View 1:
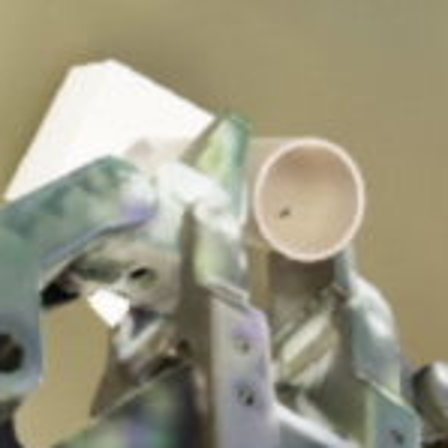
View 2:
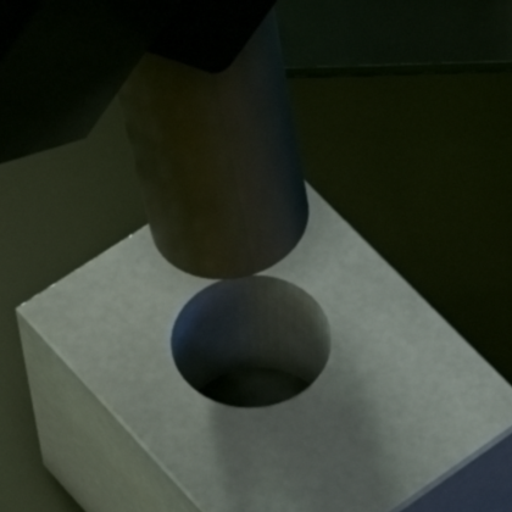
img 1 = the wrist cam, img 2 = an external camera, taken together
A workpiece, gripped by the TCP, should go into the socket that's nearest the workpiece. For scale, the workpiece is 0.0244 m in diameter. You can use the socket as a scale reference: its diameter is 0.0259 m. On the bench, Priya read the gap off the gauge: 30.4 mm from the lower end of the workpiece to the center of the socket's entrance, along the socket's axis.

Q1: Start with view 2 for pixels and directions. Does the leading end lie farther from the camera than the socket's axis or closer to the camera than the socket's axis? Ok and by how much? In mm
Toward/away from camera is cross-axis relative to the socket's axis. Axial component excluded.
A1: 2 mm farther
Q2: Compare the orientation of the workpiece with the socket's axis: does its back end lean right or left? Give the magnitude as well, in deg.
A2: 5° left
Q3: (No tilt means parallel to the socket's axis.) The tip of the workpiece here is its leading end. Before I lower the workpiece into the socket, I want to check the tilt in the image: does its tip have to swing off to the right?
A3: No
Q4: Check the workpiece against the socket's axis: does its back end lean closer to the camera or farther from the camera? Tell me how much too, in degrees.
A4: 4° farther
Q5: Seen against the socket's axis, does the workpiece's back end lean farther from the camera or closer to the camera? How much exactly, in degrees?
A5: 4° farther
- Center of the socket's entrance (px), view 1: (153, 175)
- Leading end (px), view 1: (182, 178)
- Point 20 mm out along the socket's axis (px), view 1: (177, 178)
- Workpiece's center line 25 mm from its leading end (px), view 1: (209, 183)
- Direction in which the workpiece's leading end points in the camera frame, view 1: [-0.34, 0.11, 0.93]
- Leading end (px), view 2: (229, 218)
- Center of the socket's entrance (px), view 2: (251, 340)
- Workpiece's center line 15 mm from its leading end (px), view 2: (216, 153)
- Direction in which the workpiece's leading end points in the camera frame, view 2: [0.09, 0.58, 0.81]
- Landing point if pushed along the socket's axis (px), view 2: (237, 331)
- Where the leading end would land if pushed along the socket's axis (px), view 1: (145, 173)
